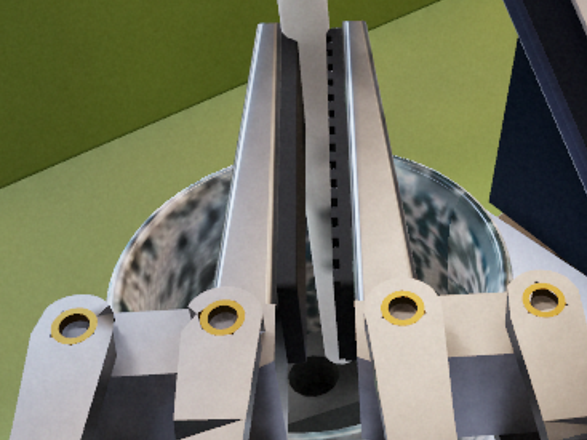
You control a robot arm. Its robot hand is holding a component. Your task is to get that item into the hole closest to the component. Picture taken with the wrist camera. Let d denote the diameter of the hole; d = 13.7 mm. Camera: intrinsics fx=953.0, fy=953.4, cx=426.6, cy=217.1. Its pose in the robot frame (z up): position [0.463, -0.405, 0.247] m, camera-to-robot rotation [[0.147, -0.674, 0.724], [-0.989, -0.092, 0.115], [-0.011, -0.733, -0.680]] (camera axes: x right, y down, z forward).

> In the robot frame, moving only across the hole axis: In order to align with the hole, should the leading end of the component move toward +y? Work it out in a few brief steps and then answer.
Move to the right ≈ -8.3 mm, along [0.32, -0.95, 0.00]
Move further from the camera ≈ -4.3 mm, along [0.95, 0.32, 0.00]
y: -8.3 × -0.95 + -4.3 × 0.32 = 6.5 mm
Answer: yes
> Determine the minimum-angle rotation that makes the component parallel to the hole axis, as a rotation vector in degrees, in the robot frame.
[-1, 4, 0]
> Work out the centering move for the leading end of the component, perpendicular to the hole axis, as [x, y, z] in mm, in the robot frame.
[-6.7, 6.5, 0.0]
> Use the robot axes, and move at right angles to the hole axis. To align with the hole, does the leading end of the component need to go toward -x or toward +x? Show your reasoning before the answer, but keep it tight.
Move to the right ≈ -8.3 mm, along [0.32, -0.95, 0.00]
Move further from the camera ≈ -4.3 mm, along [0.95, 0.32, 0.00]
x: -8.3 × 0.32 + -4.3 × 0.95 = -6.7 mm
Answer: -x
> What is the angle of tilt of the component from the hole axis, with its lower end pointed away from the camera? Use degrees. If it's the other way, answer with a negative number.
+4
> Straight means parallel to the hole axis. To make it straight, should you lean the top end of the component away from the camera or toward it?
away
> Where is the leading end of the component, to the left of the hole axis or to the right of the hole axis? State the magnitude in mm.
8.3 mm right
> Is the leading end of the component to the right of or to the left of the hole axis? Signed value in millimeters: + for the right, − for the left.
+8.3
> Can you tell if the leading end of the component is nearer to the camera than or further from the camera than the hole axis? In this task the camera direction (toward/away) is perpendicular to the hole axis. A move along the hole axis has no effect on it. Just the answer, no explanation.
further
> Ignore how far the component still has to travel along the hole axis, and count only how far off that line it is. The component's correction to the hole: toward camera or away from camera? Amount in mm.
Toward camera, 4.3 mm.
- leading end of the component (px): [342, 354]
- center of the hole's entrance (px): [313, 375]
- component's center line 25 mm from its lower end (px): [335, 296]
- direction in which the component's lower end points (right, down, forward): [0.00, 0.69, 0.73]
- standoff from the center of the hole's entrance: 2.0 mm
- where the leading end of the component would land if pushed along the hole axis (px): [342, 358]
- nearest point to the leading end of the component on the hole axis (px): [312, 371]
